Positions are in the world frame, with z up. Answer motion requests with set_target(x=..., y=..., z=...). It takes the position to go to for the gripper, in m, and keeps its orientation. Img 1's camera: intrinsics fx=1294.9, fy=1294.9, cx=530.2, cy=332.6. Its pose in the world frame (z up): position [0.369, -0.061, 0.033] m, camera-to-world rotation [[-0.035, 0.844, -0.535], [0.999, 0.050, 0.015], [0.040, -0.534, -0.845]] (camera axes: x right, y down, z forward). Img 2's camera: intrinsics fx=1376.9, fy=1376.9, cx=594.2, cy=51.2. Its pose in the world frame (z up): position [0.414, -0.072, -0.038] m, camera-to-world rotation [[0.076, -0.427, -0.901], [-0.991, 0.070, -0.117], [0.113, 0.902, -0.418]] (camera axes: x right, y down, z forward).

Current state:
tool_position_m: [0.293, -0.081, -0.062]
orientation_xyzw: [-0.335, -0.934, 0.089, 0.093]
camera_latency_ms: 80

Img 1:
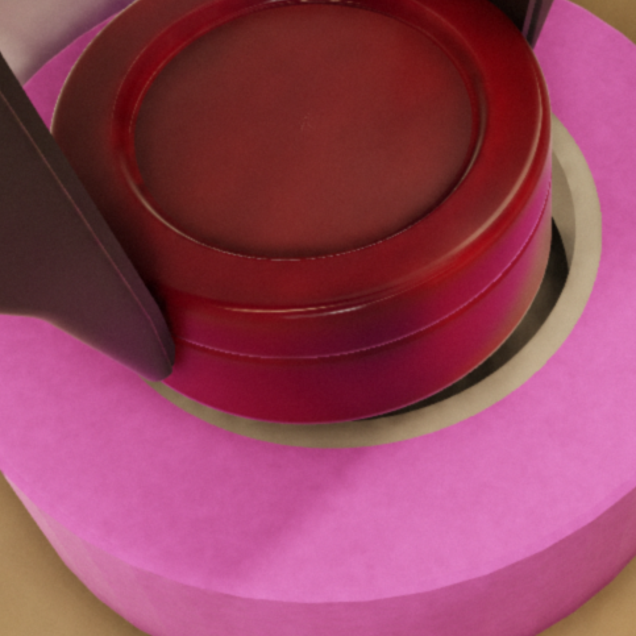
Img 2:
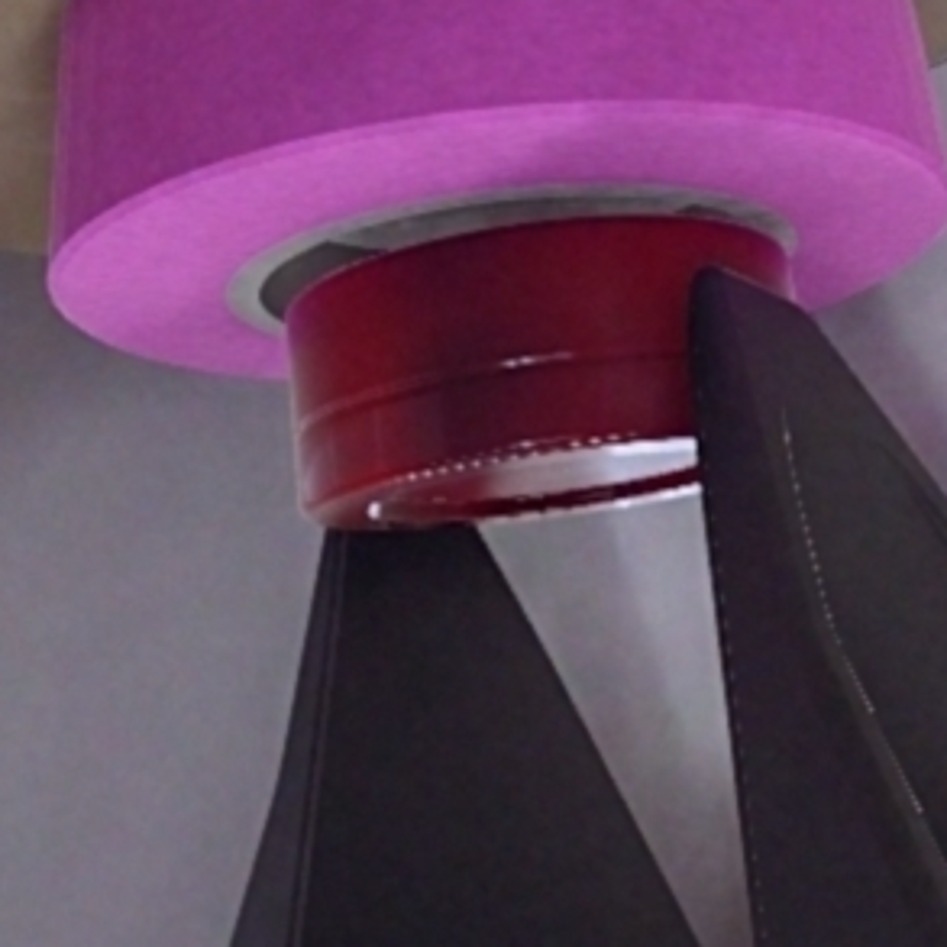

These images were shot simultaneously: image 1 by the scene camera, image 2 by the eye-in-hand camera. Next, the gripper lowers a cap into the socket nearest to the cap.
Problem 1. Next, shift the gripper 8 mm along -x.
set_target(x=0.285, y=-0.081, z=-0.062)
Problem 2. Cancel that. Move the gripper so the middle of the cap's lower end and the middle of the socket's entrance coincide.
set_target(x=0.291, y=-0.079, z=-0.064)
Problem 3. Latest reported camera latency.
80 ms
